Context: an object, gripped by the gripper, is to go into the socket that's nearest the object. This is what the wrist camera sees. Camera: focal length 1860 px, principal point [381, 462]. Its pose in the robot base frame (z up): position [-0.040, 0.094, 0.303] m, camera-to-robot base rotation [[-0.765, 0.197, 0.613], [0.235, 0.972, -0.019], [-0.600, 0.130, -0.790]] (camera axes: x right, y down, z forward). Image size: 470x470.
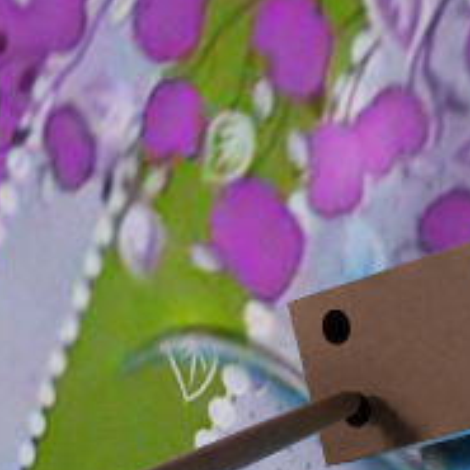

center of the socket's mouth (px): [356, 409]
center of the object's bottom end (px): [352, 400]
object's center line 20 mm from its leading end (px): [304, 422]
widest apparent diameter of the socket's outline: 36 px
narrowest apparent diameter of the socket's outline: 28 px
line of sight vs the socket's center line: 38.3 degrees
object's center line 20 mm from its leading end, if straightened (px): [283, 412]
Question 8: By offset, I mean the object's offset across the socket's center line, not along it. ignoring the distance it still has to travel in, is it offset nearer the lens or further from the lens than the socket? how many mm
nearer the lens, 2 mm
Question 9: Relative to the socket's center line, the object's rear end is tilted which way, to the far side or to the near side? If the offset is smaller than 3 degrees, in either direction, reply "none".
near side
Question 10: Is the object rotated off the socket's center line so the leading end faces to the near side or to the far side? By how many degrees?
far side, 11.4 degrees
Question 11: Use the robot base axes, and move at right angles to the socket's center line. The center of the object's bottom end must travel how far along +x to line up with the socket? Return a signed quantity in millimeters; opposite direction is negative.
3
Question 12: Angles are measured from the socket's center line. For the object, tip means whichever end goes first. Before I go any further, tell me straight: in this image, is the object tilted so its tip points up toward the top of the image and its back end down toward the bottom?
Yes
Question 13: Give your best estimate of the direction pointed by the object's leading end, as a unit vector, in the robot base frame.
[0.19, -0.13, -0.97]
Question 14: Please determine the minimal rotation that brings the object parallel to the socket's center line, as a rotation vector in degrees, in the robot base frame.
[8, 11, 0]
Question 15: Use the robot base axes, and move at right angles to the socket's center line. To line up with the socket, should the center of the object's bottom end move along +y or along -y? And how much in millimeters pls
+y, 2 mm
